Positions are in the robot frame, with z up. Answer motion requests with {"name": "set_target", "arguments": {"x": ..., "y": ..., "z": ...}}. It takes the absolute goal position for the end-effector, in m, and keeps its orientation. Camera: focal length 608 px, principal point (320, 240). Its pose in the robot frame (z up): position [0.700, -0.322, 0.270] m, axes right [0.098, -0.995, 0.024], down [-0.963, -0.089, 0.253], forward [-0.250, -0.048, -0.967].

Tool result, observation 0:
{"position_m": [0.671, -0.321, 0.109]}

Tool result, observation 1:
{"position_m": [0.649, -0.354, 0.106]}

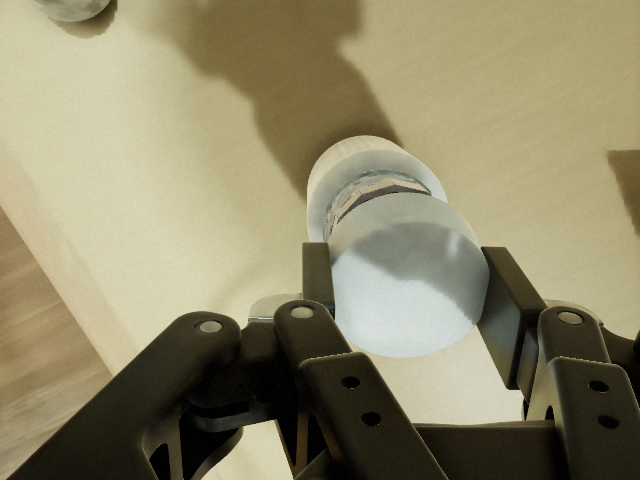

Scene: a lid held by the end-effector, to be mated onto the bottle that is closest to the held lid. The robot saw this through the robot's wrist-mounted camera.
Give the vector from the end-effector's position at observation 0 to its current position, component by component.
[-0.022, -0.033, -0.003]
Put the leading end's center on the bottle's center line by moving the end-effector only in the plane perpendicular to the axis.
{"name": "set_target", "arguments": {"x": 0.651, "y": -0.353, "z": 0.106}}
